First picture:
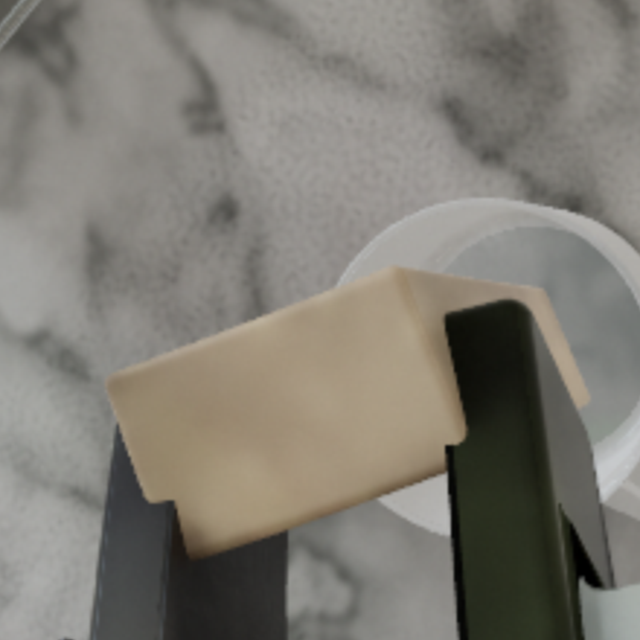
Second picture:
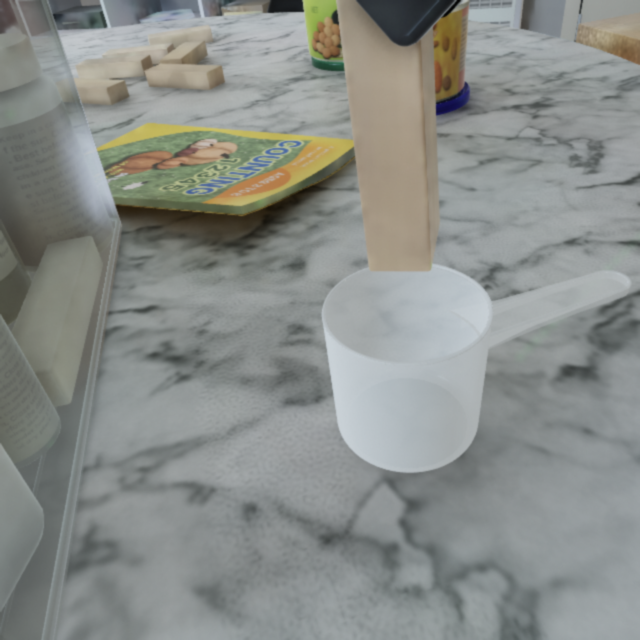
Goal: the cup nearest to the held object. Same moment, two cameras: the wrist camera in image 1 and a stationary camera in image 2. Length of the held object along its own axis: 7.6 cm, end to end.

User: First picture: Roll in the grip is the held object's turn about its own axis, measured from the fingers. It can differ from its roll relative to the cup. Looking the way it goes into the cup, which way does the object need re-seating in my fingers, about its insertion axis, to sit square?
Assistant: Clockwise
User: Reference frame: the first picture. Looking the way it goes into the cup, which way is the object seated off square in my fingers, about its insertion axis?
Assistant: Counterclockwise
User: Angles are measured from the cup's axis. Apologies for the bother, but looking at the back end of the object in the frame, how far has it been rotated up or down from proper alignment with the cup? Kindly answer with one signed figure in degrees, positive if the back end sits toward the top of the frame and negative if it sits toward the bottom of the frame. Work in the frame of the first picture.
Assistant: +4°
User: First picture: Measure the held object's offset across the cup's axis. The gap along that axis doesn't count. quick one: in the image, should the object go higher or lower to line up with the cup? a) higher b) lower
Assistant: b
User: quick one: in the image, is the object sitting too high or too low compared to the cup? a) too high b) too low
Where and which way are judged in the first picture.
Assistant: a
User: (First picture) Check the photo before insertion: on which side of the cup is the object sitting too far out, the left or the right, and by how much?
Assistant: The right, 1.8 mm
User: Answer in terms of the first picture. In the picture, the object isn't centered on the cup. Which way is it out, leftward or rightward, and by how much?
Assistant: Rightward, 1.8 mm
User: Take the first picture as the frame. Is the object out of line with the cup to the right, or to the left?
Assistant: right
